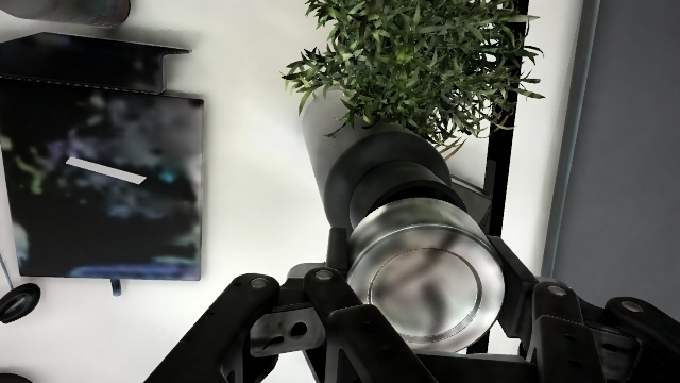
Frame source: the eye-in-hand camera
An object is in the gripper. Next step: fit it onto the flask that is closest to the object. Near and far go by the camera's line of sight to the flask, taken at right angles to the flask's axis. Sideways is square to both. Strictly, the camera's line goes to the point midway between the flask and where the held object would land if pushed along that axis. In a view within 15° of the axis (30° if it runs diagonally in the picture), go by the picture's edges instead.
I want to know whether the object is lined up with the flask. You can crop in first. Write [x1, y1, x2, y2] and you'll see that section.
[270, 130, 500, 360]
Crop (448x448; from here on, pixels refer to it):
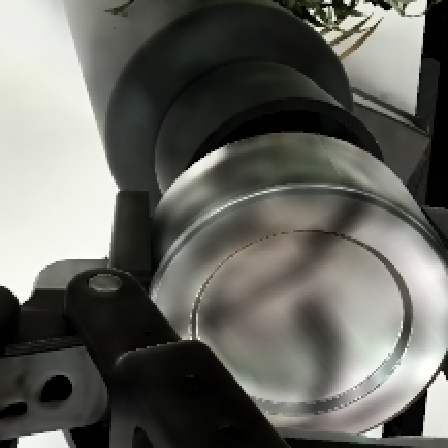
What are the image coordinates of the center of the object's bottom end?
[281, 259]
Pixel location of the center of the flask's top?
[284, 201]
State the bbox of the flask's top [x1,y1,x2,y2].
[176, 98, 389, 296]
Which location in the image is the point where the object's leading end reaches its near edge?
[208, 152]
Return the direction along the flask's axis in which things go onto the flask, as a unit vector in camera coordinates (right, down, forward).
[-0.15, -0.34, 0.93]
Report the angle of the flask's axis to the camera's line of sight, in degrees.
32.0 deg
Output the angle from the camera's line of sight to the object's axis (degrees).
33.0 deg
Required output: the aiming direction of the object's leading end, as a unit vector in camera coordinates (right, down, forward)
[0.02, -0.37, 0.93]
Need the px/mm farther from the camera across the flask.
3.8
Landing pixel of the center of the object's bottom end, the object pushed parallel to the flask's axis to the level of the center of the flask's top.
[256, 221]
